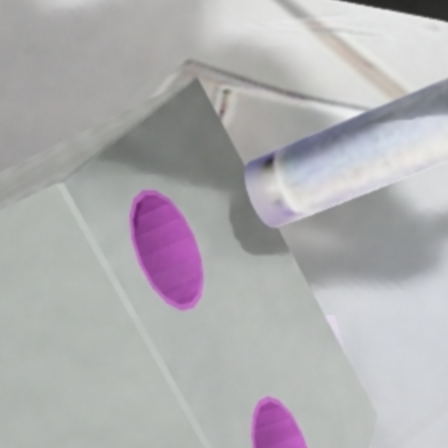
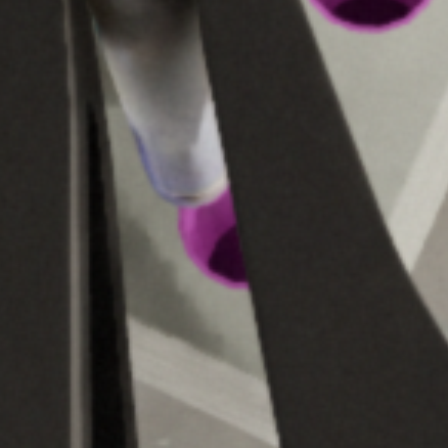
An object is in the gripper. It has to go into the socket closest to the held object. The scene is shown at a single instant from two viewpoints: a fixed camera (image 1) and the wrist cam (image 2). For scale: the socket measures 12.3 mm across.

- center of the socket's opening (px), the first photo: [168, 248]
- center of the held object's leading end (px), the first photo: [262, 194]
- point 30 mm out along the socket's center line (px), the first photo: [418, 140]
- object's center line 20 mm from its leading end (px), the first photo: [429, 126]
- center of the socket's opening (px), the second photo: [251, 216]
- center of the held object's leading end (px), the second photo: [190, 165]
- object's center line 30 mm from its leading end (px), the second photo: [159, 52]
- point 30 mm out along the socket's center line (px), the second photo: [226, 125]
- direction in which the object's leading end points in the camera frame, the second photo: [0.06, 0.41, 0.91]
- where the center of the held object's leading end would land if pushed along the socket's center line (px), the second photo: [200, 195]
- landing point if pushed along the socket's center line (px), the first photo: [183, 229]
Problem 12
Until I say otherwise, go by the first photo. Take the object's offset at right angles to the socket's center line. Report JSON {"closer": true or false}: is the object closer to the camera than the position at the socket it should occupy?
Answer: {"closer": false}
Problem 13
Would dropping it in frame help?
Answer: Yes
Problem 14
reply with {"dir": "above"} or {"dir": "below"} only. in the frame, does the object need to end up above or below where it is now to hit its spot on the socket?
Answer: {"dir": "below"}
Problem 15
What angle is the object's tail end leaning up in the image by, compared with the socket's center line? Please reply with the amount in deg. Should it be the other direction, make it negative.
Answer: -1
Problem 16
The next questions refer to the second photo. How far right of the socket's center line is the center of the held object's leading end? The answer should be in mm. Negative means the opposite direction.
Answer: -5
